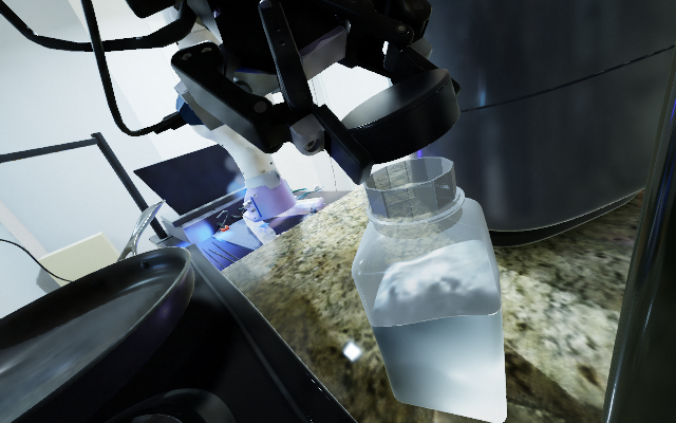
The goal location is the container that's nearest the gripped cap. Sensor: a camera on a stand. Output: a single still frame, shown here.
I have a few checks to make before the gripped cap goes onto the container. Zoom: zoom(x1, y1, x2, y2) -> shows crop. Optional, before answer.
zoom(340, 60, 530, 250)
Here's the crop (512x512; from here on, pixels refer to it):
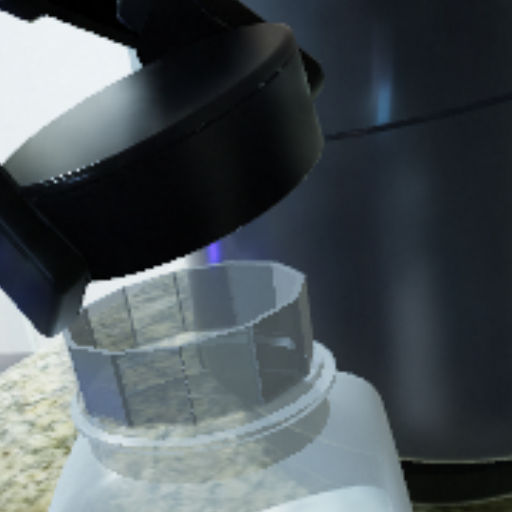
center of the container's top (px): [175, 302]
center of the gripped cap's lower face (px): [166, 200]
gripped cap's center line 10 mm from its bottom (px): [147, 152]
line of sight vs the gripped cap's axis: 70.3°
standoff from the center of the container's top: 21 mm
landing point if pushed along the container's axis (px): [186, 303]
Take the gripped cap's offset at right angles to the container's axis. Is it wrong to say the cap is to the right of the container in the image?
No
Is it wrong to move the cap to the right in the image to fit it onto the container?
Yes
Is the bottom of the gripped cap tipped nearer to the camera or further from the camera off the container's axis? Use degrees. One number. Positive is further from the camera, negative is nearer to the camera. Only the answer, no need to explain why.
+10.5
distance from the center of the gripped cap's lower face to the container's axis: 3 mm
